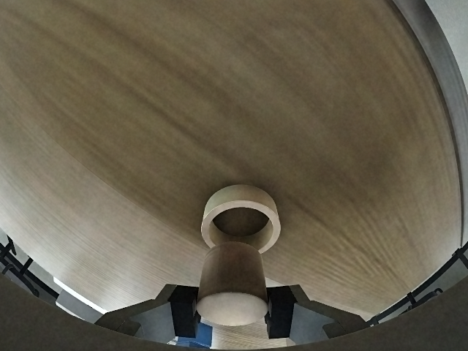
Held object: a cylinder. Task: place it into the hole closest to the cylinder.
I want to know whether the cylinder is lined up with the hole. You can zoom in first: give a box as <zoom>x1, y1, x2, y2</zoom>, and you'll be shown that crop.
<zoom>150, 180, 320, 350</zoom>
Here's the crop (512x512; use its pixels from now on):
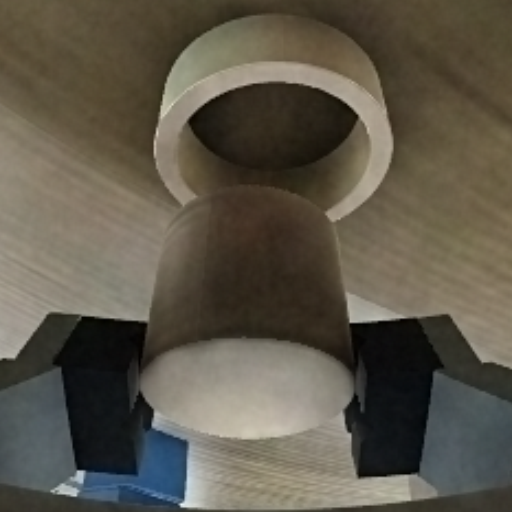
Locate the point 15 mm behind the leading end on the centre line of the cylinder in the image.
[249, 318]
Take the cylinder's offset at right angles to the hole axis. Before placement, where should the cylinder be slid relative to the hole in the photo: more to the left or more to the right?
It should be slid more to the right.
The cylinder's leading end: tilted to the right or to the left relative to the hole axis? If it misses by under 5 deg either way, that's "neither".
neither
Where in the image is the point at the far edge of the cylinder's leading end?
[251, 300]
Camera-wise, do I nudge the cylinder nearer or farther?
nearer
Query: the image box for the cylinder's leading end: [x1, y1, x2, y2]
[163, 182, 338, 300]
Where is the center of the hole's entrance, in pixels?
[274, 160]
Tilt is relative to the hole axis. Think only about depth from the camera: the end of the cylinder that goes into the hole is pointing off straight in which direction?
Away from the camera
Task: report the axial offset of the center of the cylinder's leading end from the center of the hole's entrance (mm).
10
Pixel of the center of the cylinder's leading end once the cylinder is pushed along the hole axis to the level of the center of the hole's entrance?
[251, 202]
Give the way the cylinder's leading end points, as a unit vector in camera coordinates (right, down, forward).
[0.01, -0.37, 0.93]
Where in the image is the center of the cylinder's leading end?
[250, 247]
